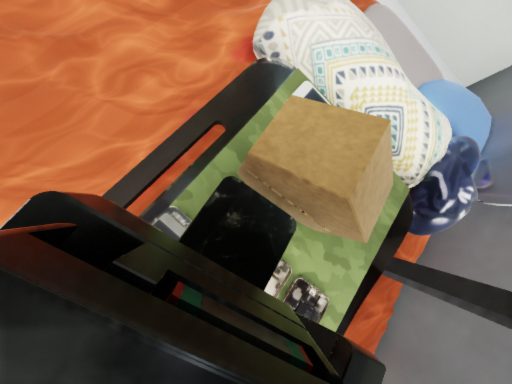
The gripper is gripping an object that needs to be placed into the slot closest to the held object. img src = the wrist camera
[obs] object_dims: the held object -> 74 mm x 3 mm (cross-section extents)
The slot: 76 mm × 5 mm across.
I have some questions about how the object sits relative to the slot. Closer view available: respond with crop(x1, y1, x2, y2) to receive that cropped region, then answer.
crop(180, 100, 380, 300)
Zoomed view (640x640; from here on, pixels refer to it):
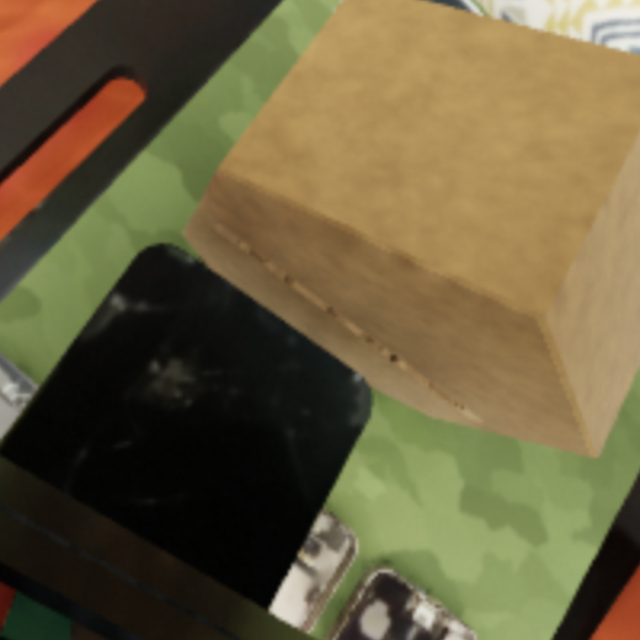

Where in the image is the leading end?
[273, 314]

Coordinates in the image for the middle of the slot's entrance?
[353, 328]

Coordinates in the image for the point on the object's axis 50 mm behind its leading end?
[164, 489]

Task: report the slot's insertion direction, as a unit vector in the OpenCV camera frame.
[0.55, -0.81, 0.21]

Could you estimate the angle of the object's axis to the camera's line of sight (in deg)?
75°

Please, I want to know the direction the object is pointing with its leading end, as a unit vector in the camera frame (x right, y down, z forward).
[0.53, -0.81, 0.25]

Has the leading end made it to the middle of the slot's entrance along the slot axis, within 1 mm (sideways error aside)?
no

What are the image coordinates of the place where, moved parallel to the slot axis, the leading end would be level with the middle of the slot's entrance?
[290, 287]

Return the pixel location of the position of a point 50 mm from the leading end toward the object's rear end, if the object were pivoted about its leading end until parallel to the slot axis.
[160, 485]

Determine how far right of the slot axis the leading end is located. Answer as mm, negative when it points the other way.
-19.5

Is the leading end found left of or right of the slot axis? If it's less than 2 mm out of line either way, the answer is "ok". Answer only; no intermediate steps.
left

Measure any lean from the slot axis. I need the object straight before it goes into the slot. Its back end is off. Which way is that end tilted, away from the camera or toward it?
Toward the camera.

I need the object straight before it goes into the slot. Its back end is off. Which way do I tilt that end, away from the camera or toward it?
Away from the camera.

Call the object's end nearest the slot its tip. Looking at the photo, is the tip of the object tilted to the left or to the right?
To the left.

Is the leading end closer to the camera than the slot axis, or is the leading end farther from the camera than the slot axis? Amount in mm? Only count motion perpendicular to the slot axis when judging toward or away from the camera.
Can't tell exactly from this view: probably between 7.0 mm closer and 6.0 mm farther. A closer look or another angle would help.

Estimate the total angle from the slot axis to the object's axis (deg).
3°
